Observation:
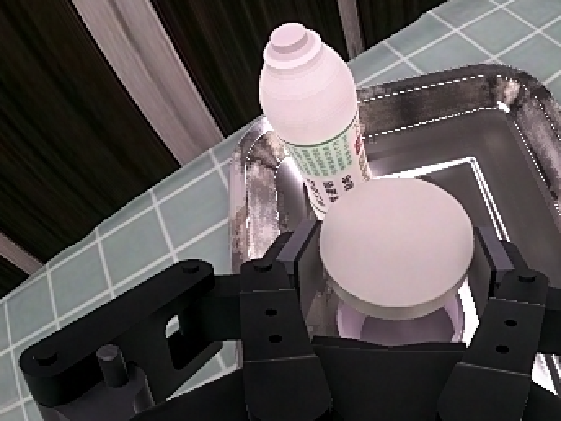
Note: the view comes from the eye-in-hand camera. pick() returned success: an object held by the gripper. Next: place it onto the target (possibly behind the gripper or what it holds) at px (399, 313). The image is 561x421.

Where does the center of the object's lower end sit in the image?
(396, 252)
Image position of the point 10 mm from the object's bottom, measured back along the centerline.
(396, 237)
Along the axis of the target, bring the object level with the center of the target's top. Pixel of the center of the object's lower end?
(398, 261)
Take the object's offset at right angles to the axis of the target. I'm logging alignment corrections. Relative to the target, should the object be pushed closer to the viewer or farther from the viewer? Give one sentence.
It should be pushed closer to the viewer.
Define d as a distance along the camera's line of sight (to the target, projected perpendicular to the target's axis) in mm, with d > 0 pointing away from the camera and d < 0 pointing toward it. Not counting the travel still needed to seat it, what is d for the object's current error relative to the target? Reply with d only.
19.9
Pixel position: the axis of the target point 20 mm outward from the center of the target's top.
(394, 298)
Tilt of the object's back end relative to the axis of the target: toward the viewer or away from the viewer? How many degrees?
6 degrees away
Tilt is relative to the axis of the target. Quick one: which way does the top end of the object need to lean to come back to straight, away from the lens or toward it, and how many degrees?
Toward the lens, 6°
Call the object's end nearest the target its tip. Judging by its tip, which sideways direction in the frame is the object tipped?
Left
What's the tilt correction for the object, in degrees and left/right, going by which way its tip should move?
8° right
